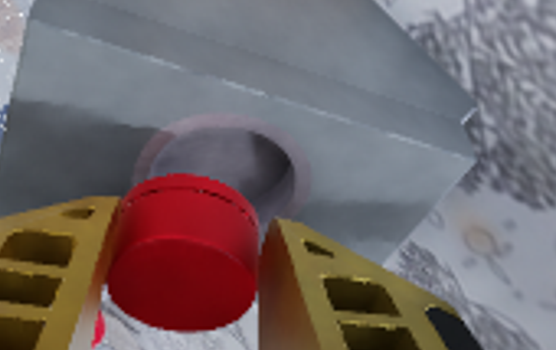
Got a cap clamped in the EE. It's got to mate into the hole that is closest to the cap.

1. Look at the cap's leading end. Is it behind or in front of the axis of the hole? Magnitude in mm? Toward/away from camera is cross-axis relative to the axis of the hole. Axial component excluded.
In front, 7.7 mm

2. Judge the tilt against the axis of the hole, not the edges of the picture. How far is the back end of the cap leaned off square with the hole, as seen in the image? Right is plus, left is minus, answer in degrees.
-3°

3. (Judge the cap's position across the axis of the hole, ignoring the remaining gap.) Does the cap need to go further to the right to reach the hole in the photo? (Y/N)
Y

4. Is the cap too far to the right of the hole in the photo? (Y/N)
N

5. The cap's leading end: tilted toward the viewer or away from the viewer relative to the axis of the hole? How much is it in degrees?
0°
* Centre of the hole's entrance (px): (220, 184)
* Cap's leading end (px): (187, 225)
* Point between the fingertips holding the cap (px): (190, 225)
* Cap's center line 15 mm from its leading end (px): (179, 283)
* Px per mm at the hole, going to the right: 4.3
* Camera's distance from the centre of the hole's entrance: 16.1 cm
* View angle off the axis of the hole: 44°
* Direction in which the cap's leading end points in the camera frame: [0.10, -0.70, 0.71]
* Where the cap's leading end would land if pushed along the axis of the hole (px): (190, 159)
